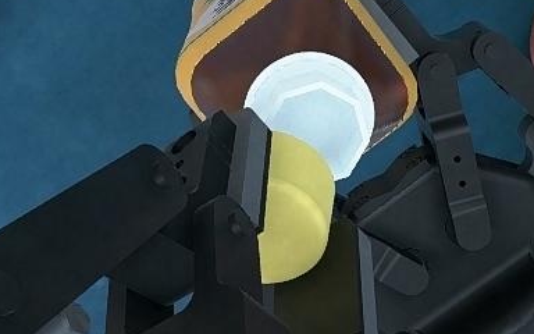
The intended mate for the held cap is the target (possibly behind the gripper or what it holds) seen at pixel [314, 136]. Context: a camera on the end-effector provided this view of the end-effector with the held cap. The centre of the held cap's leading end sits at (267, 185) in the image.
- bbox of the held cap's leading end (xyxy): [200, 129, 334, 235]
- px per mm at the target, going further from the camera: 4.1
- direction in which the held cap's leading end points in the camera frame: [0.15, -0.62, 0.77]
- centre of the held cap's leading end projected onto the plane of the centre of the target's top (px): (266, 176)
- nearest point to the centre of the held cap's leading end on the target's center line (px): (317, 143)

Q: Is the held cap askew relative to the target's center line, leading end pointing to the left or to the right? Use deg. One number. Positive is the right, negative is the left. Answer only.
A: 14.1

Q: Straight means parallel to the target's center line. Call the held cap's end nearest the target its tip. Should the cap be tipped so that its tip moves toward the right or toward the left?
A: Its tip should move toward the left.

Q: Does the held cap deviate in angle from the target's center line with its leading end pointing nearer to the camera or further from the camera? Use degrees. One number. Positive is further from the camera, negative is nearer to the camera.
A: -17.7

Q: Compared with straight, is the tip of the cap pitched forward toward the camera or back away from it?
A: The tip is pitched forward toward the camera.

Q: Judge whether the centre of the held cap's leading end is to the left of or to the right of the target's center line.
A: left

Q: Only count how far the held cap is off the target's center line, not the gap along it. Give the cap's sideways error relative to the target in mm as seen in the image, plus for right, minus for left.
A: -13.2 mm

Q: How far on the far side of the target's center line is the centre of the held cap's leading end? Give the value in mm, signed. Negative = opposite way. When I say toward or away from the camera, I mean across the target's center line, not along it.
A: 6.9

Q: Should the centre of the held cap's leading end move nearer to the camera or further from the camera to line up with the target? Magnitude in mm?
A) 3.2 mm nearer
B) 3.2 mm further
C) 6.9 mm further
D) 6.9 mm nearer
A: D
